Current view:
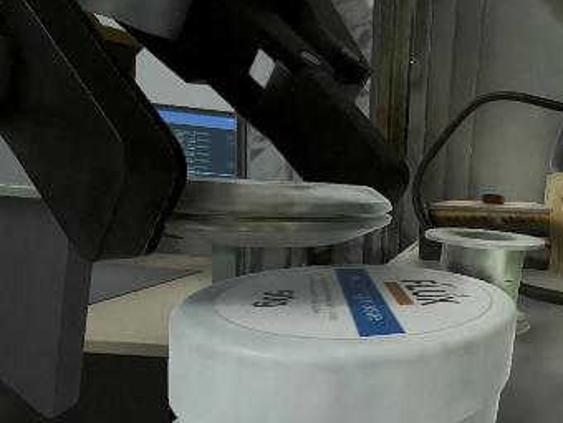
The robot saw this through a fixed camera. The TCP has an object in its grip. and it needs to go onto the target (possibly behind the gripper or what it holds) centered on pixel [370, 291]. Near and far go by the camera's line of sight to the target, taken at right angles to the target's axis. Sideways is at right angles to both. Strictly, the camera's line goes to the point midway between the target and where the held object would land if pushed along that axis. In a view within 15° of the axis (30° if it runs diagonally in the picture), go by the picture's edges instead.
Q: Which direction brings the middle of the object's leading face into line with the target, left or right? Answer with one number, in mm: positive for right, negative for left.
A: 17

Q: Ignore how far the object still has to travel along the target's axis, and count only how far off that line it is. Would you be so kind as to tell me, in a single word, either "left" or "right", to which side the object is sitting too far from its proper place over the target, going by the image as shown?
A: left

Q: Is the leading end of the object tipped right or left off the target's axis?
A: right

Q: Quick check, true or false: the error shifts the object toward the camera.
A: False
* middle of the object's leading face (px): [275, 237]
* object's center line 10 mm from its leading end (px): [273, 185]
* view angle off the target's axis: 76°

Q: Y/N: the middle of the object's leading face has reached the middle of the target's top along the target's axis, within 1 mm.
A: no
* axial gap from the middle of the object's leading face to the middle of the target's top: 8 mm
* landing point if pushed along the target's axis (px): [275, 276]
